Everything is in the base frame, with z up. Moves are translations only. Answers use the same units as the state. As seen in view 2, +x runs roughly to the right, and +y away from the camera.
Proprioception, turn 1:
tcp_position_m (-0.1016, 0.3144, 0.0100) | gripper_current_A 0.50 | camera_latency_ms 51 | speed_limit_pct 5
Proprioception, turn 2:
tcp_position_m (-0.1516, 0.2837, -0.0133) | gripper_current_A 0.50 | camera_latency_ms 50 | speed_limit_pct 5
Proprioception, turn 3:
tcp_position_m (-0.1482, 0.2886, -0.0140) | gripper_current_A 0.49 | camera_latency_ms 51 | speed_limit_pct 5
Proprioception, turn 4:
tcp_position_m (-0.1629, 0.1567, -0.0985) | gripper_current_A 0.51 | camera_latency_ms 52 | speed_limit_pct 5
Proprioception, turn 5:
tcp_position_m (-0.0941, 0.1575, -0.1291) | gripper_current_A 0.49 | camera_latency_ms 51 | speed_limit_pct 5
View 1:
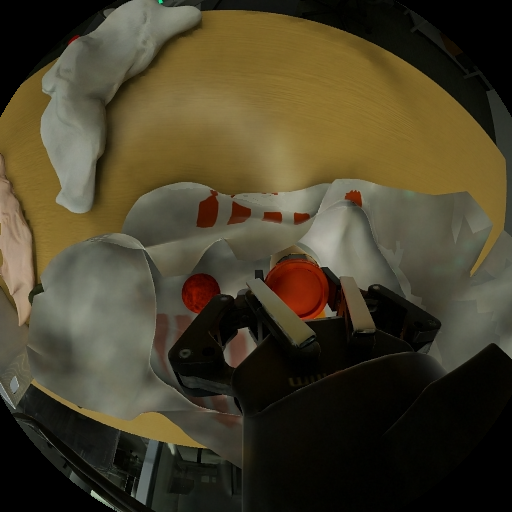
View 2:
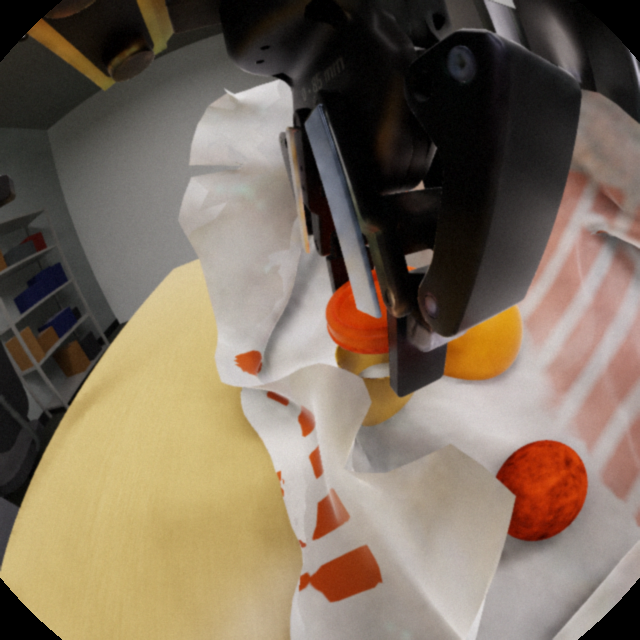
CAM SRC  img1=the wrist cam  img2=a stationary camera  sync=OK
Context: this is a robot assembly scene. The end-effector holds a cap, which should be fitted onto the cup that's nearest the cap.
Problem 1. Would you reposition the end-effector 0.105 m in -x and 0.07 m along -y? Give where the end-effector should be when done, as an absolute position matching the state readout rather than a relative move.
(-0.1991, 0.0875, -0.1291)

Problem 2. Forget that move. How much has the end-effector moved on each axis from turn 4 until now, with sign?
(0.0688, 0.0008, -0.0306)
